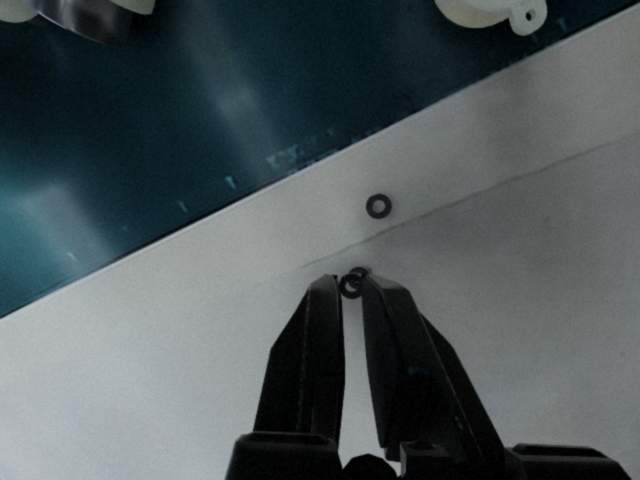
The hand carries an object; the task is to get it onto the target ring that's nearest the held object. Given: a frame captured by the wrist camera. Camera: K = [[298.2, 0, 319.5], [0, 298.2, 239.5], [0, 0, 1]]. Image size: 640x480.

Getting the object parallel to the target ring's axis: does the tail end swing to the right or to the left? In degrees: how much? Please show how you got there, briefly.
Leading end at (351, 284)
10 mm back along its center line: (354, 294)
If it were straight, that would be at (353, 297)
The difference has a component of 1.5 px to the right
At about 3.02 px/mm, that's 1.5 / 3.02 = 0.5 mm
Its tail end leans asin(0.5 / 10) = 3° that way, so its leading end points to the left
Final answer: 3 degrees left
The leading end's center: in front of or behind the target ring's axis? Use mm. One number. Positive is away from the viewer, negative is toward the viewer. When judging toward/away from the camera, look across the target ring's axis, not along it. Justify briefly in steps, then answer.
Leading end at (351, 284), target ring at (359, 279)
Gap along the axis ≈ 11.7 mm
Pushed straight on, it lands at (350, 272)
Its miss has a component of 7.9 px toward the viewer
Scale that way ≈ 2.29 px/mm
Offset = 7.9 / 2.29 = 3.4 mm
Final answer: -3.4
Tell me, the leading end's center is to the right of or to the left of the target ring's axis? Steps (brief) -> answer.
Leading end at (351, 284), target ring at (359, 279)
Gap along the axis ≈ 11.7 mm
Pushed straight on, it lands at (350, 272)
Its miss has a component of 7.5 px to the left
Scale that way ≈ 2.49 px/mm
Offset = 7.5 / 2.49 = 3.0 mm
Final answer: Left
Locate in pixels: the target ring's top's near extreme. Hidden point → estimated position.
(357, 268)
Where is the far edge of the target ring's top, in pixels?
(360, 290)
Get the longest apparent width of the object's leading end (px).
26
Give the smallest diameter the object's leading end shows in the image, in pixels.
25
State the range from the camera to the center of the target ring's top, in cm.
12.3 cm
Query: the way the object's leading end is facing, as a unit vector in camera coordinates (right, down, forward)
[0.03, -0.15, 0.99]
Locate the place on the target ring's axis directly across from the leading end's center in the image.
(361, 292)
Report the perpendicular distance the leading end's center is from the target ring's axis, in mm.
4.6
